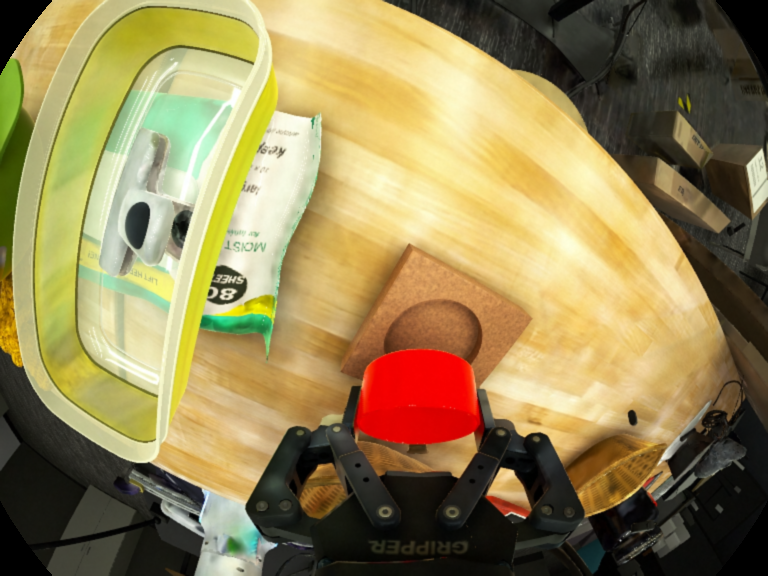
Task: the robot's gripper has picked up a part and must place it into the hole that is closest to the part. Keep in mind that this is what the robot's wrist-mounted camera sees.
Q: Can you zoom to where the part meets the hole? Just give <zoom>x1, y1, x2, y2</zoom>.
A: <zoom>270, 230, 530, 490</zoom>
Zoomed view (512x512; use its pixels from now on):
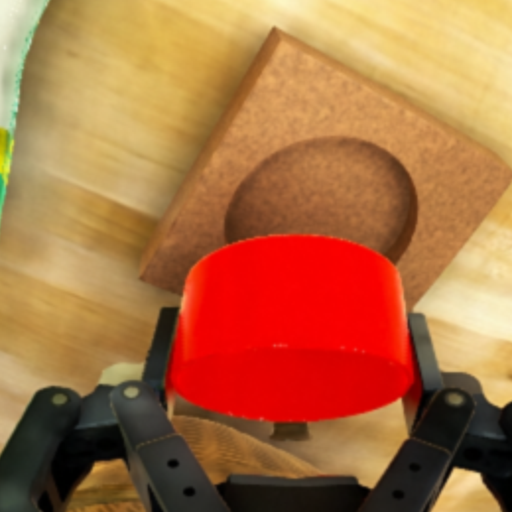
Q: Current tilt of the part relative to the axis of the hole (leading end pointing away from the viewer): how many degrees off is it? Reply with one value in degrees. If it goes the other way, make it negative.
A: -21
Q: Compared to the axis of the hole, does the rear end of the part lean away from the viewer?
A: yes
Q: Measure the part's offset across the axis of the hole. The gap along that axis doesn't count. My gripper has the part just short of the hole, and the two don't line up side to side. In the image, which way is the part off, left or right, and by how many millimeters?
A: Left, 16 mm
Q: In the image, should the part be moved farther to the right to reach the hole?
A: Yes
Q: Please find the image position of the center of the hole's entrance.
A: [323, 227]
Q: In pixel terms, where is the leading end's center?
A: [293, 289]
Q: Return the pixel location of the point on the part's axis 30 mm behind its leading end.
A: [292, 375]
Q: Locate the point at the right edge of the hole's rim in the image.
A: [417, 197]
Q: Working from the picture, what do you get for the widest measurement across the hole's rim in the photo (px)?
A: 199 px
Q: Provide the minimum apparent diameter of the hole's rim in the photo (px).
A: 161 px
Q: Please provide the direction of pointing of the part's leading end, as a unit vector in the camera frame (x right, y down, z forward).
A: [0.07, -0.71, 0.70]
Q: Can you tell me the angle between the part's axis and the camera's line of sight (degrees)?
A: 62°
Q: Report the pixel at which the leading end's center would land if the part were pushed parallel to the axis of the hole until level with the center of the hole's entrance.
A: [281, 239]
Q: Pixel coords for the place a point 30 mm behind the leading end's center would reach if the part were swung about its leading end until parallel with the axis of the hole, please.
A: [307, 354]
